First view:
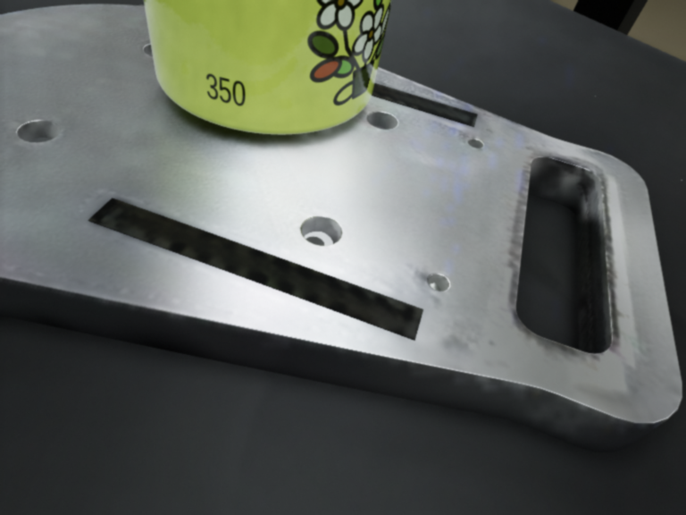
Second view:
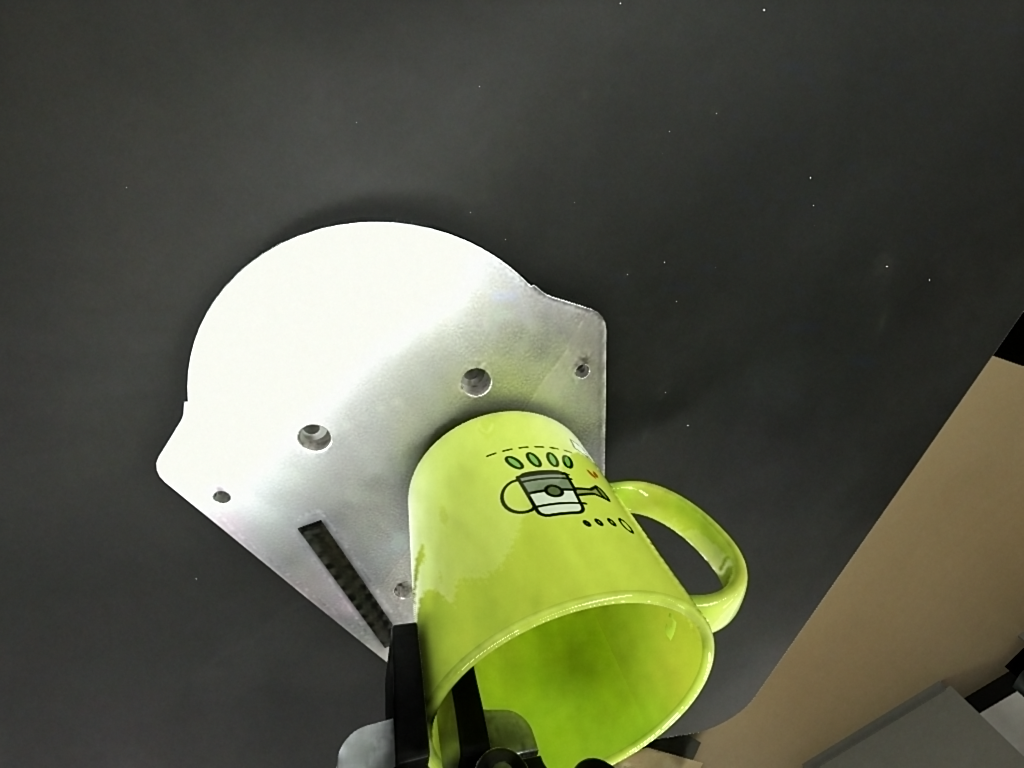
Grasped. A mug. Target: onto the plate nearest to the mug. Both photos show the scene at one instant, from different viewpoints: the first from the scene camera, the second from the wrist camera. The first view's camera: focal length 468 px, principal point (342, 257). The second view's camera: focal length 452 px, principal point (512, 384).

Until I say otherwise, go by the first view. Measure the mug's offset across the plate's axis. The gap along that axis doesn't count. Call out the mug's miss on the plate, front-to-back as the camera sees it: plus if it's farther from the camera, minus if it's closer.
+32.6 mm

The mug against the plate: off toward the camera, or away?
away

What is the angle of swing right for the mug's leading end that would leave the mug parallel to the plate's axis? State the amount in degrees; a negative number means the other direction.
0

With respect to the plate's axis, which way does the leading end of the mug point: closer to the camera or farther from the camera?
closer

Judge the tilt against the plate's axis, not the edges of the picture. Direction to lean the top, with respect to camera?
Toward the camera.

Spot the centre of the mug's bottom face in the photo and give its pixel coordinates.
(268, 78)

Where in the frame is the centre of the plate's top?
(270, 139)

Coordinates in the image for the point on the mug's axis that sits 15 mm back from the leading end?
(269, 40)

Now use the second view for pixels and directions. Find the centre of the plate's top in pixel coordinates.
(449, 522)

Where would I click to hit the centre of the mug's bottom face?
(501, 488)

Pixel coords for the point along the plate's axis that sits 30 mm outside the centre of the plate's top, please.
(456, 573)

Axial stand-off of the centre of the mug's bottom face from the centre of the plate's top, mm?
5.8 mm

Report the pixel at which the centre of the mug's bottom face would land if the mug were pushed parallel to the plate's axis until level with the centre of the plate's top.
(498, 480)

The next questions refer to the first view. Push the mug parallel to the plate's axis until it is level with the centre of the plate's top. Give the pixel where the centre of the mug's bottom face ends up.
(268, 91)

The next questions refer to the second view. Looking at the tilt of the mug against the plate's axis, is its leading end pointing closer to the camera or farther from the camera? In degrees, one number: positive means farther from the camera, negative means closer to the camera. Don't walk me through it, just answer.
1

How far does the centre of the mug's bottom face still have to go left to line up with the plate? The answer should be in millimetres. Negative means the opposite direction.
27.0

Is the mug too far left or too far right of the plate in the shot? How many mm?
Right, 27.0 mm
